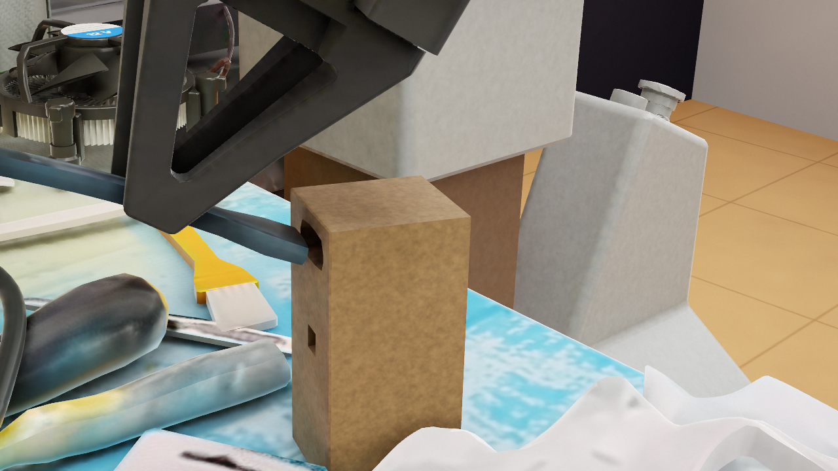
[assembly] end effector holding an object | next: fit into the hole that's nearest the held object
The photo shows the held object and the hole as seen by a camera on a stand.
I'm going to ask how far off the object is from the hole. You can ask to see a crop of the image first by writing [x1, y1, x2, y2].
[40, 50, 350, 360]
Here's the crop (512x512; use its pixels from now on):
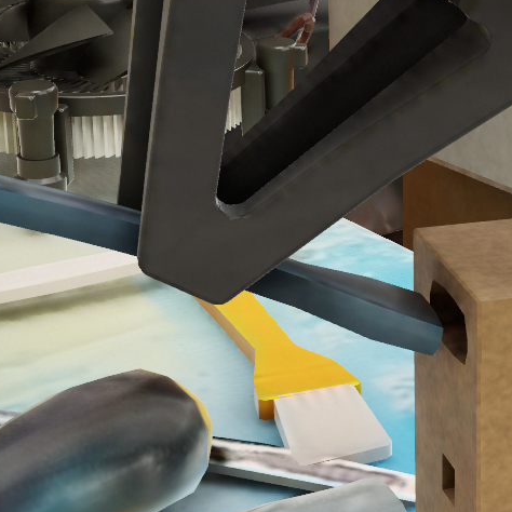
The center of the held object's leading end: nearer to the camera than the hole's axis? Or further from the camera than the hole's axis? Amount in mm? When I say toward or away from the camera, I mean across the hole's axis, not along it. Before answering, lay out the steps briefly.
Leading end at [428, 324], hole at [448, 320]
Gap along the axis ≈ 3.5 mm
Pushed straight in, it lands at [448, 322]
Its miss has a component of 0.6 px nearer to the camera
Scale that way ≈ 1.7 px/mm
Offset = 0.6 / 1.7 = 0.4 mm
=> 0.4 mm nearer
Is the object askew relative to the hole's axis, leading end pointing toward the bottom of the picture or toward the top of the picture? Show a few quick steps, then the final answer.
Leading end at [428, 324]
50 mm back along its center line: [123, 241]
If it were straight, that would be at [111, 361]
The difference has a component of 117.4 px toward the top of the picture
At about 6.61 px/mm, that's 117.4 / 6.61 = 17.8 mm
Its rear end leans asin(17.8 / 50) = 21° that way, so its leading end points toward the bottom of the picture
=> down
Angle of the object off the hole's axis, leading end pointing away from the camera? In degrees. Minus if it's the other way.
4
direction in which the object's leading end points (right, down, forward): [0.88, 0.25, 0.40]
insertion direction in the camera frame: [0.93, -0.11, 0.35]
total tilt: 21 deg
